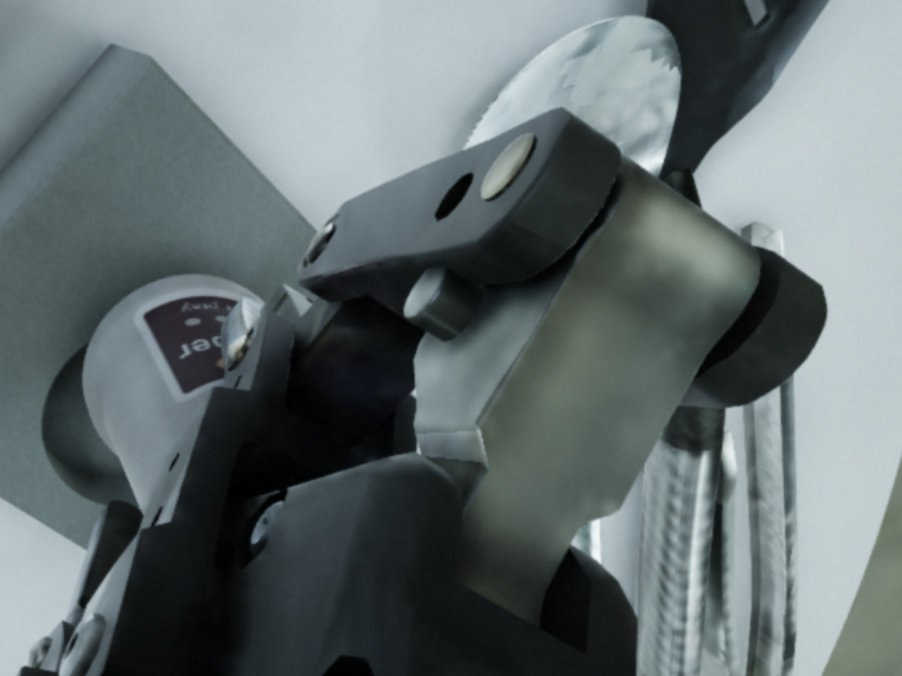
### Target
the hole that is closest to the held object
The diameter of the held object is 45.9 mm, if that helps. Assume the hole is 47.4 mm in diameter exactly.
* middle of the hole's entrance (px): (143, 418)
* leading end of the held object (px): (186, 371)
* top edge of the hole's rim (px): (139, 322)
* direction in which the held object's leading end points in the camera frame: [-0.26, -0.44, 0.86]
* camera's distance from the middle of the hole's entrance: 21.6 cm
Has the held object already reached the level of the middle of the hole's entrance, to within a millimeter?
no
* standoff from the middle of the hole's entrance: 9.6 mm
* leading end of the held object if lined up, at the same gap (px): (155, 436)
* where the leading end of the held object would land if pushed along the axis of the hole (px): (173, 355)
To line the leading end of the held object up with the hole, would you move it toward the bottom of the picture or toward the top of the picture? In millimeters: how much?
14.6 mm down
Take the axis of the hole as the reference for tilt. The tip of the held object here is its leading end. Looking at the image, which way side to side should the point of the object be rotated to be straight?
Left
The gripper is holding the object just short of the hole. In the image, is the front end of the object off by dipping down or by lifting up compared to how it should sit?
up
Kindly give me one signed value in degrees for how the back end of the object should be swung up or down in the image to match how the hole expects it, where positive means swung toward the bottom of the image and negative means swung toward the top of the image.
-2.5°
